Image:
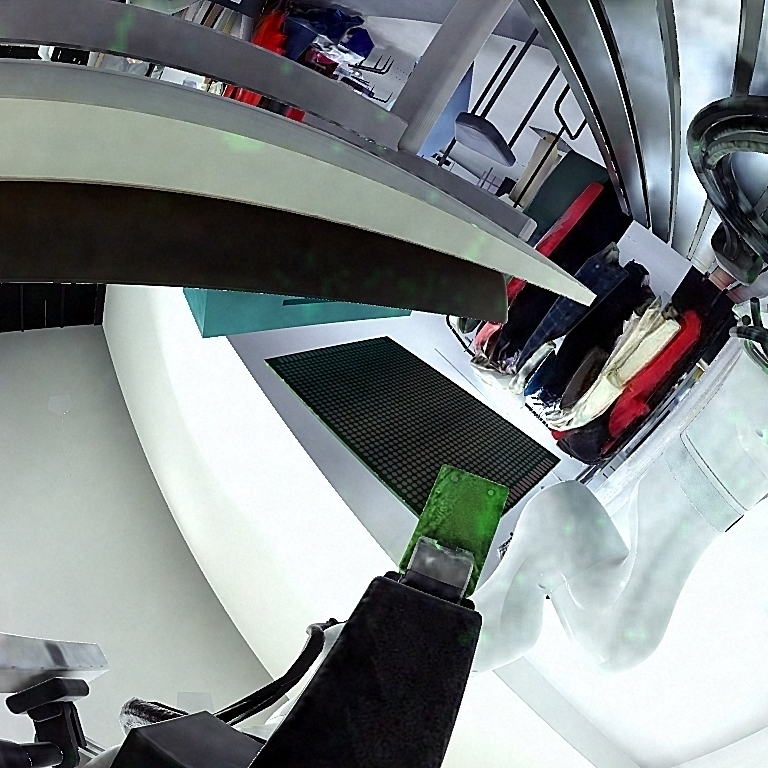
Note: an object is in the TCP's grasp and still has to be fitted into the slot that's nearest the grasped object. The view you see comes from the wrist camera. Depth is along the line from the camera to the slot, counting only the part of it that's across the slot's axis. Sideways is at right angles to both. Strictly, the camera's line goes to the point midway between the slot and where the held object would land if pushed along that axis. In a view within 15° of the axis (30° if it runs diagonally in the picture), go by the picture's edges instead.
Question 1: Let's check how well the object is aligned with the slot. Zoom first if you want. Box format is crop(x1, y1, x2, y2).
crop(150, 210, 620, 680)
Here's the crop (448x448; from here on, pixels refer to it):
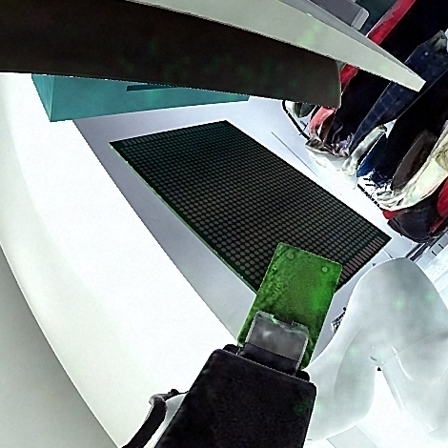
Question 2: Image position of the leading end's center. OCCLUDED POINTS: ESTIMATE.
(173, 130)
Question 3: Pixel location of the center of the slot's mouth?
(184, 84)
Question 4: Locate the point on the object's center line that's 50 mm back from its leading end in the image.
(235, 180)
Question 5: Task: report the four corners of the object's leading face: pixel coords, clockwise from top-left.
(108, 142), (226, 119), (225, 122), (108, 145)
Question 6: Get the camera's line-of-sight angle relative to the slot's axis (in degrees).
48°
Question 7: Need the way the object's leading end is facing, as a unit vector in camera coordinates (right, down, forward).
[-0.66, -0.52, 0.54]
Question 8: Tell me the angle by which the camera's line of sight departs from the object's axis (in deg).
48°
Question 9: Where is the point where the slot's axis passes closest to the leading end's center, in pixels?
(215, 117)
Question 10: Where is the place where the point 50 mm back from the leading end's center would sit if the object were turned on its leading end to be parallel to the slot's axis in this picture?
(225, 195)
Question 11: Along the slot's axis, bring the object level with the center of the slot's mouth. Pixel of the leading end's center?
(144, 94)
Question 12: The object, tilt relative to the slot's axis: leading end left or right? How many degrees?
left, 10°
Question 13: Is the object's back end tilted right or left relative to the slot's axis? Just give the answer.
right
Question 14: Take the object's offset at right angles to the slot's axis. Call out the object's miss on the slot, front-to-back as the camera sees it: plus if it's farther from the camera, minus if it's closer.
-17 mm
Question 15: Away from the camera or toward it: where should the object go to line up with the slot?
Away from it
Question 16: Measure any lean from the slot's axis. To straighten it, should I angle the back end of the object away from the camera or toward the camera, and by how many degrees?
Away from the camera, 5 degrees
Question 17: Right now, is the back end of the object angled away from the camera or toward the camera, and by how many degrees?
Toward the camera, 5 degrees
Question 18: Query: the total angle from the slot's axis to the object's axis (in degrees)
11°
